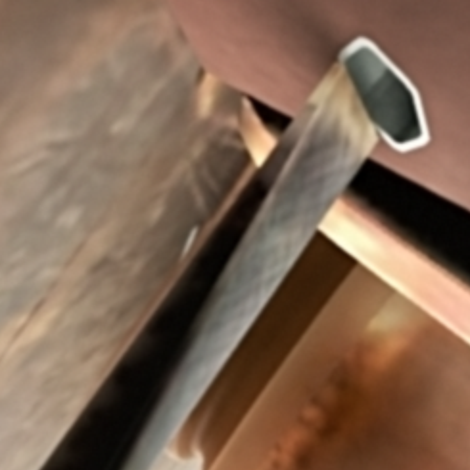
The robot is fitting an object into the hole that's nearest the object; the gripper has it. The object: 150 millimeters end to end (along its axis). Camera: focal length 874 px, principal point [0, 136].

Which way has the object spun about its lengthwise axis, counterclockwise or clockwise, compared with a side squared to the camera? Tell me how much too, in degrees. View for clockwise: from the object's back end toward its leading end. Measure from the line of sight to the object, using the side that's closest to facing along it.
Counterclockwise, 28°
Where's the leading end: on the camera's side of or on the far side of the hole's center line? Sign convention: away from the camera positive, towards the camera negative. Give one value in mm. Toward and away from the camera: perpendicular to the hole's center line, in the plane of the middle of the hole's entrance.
3
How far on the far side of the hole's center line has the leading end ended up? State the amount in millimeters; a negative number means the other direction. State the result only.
3
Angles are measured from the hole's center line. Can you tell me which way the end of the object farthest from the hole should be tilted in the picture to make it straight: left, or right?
Left
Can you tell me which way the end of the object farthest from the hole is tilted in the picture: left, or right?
Right
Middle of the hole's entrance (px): [383, 98]
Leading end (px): [358, 102]
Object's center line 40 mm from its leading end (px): [147, 396]
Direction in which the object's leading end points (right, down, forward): [0.60, -0.79, 0.09]
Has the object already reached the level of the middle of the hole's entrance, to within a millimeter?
Yes
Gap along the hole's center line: 1 mm
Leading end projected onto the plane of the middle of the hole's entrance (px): [363, 96]
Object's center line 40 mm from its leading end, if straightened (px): [120, 373]
